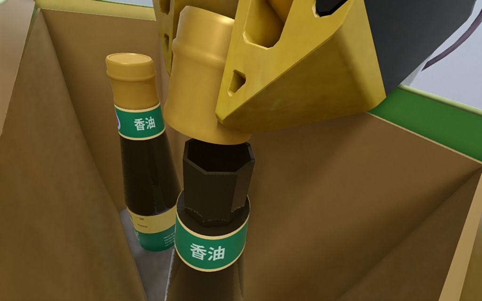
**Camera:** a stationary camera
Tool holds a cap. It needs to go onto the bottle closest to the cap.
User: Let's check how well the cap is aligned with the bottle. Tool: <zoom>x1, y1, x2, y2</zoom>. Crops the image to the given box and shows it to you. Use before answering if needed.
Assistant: <zoom>90, 0, 310, 220</zoom>
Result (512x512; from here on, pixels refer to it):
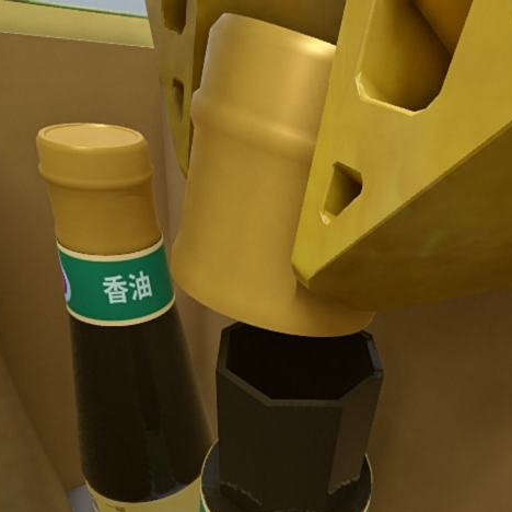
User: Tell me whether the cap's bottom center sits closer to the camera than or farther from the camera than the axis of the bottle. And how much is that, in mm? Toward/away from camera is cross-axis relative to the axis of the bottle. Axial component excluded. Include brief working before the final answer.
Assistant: Bottom at [277, 285], bottle at [301, 350]
Gap along the axis ≈ 7.7 mm
Pushed straight on, it lands at [275, 324]
Its miss has a component of 24.7 px farther from the camera
Scale that way ≈ 3.38 px/mm
Offset = 24.7 / 3.38 = 7.3 mm
Final answer: farther, 7.3 mm
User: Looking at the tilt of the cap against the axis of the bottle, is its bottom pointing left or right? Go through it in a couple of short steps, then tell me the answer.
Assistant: Bottom at [277, 285]
20 mm back along its center line: [308, 163]
If it were straight, that would be at [283, 162]
The difference has a component of 24.8 px right
At about 6.98 px/mm, that's 24.8 / 6.98 = 3.6 mm
Its top leans asin(3.6 / 20) = 10° that way, so its bottom points left
Final answer: left
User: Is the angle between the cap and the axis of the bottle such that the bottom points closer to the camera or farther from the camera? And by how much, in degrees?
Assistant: closer, 8°
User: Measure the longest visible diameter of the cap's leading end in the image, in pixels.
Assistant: 209 px
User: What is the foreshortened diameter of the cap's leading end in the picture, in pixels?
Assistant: 75 px
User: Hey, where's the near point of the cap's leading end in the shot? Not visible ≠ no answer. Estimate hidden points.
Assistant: [274, 331]
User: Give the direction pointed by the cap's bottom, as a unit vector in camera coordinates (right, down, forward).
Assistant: [-0.30, 0.85, 0.44]
